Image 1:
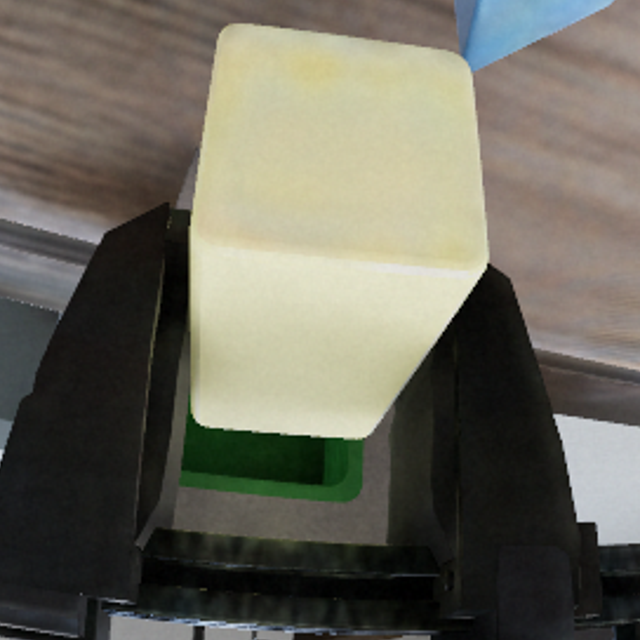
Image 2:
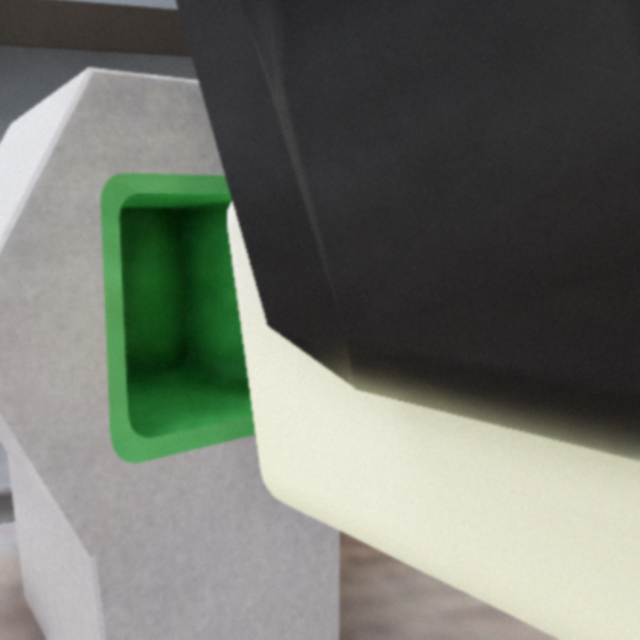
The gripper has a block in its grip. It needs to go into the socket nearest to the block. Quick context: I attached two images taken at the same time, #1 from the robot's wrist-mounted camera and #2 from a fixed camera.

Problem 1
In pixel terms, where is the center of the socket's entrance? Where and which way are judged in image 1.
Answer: (262,393)
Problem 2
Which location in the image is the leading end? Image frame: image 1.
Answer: (286,349)
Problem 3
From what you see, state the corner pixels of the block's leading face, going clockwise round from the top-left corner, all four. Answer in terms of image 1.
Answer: (206,260), (374,276), (374,441), (189,427)
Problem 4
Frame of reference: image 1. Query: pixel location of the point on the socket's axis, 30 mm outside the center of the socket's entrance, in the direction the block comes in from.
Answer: (280,322)
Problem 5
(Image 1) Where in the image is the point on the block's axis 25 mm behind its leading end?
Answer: (305,284)
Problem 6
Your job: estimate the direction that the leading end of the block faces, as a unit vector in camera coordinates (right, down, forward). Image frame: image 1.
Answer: [-0.17, 0.52, 0.83]
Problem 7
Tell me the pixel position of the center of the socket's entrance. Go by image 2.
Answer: (218,305)
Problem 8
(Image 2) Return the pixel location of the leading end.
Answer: (338,325)
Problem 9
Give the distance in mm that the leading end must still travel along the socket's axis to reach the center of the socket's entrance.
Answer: 21.6 mm
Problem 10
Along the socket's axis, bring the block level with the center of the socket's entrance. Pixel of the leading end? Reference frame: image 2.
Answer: (207,304)
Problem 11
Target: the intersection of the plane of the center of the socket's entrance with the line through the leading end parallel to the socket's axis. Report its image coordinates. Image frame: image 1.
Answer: (273,397)
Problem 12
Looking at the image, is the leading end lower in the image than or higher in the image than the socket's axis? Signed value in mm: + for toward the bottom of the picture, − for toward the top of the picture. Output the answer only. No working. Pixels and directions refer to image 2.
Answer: 0.0
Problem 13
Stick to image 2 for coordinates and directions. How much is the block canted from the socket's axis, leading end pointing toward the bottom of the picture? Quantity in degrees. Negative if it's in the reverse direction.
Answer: 4
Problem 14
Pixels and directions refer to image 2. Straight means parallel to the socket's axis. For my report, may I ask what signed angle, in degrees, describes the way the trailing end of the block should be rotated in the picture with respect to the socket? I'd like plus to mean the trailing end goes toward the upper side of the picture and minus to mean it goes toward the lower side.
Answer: -4°
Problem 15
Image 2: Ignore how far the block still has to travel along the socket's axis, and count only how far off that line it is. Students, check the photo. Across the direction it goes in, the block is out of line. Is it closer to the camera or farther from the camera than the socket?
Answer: Closer
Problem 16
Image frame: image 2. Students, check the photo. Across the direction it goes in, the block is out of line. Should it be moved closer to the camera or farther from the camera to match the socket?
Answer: Farther
